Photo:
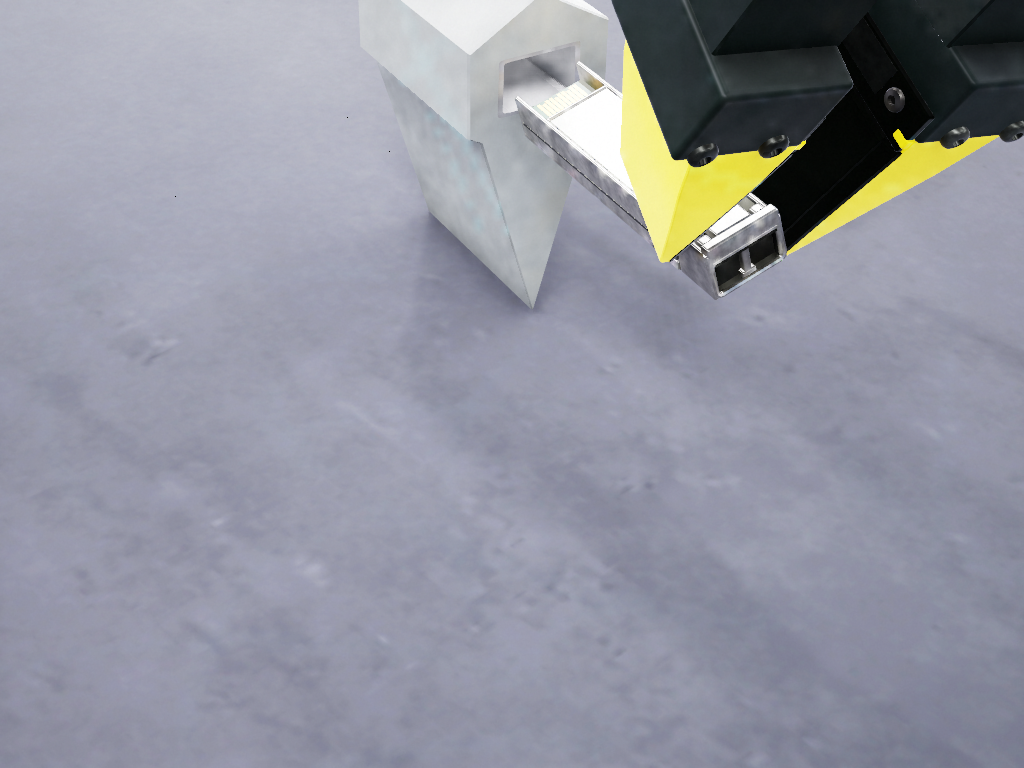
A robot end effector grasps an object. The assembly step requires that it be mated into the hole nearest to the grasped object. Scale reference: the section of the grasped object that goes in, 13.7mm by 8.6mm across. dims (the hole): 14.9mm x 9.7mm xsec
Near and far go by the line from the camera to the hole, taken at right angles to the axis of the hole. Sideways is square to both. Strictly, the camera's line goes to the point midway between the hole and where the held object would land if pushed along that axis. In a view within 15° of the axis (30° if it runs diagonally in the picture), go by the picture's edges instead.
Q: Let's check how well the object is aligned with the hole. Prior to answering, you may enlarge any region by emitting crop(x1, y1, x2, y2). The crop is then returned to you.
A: crop(450, 0, 680, 230)
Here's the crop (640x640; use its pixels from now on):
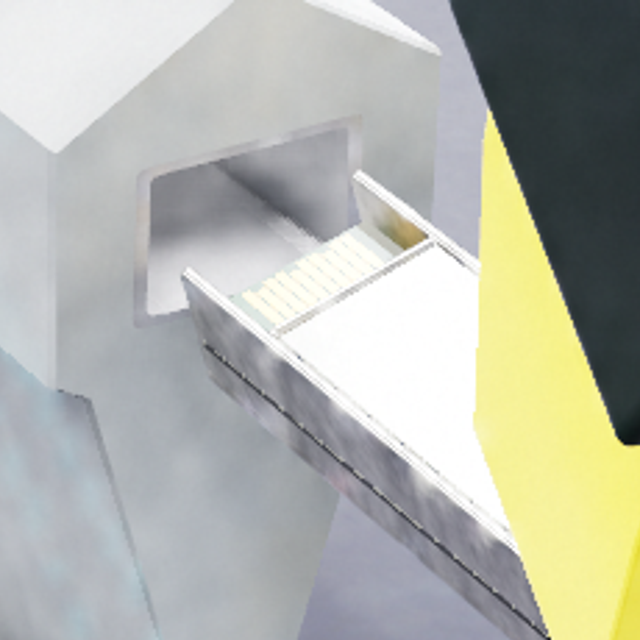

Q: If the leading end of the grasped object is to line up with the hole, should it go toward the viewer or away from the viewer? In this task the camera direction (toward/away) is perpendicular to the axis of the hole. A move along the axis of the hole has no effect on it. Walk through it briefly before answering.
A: Leading end at x=278, y=269, hole at x=249, y=221
Gap along the axis ≈ 8.1 mm
Pushed straight in, it lands at x=210, y=215
Its miss has a component of 34.4 px toward the viewer
Scale that way ≈ 12.07 px/mm
Offset = 34.4 / 12.07 = 2.9 mm
So: away

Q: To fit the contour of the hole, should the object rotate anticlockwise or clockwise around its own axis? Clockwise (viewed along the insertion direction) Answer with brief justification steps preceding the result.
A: Across its leading end, its midline runs from x=185, y=322 to x=371, y=216
Matched to the hole, that would run from x=182, y=294 to x=373, y=244
So it's rolled about 17° anticlockwise
So: clockwise

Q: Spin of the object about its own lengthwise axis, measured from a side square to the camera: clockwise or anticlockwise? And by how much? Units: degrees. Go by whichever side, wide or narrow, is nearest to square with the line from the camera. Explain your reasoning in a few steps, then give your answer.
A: Across its leading end, its midline runs from x=185, y=322 to x=371, y=216
Square to the camera, that would run from x=208, y=357 to x=349, y=180
So it's rolled about 28° clockwise
So: clockwise, 28°

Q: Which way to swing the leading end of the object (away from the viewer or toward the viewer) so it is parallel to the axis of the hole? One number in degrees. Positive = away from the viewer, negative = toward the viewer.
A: 0
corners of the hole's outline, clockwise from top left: x=148, y=177, x=351, y=125, x=345, y=264, x=146, y=318
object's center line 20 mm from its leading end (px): x=455, y=413
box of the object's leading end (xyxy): [169, 161, 384, 376]
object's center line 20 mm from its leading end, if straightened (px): x=459, y=411
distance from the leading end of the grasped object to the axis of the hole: 3.1 mm
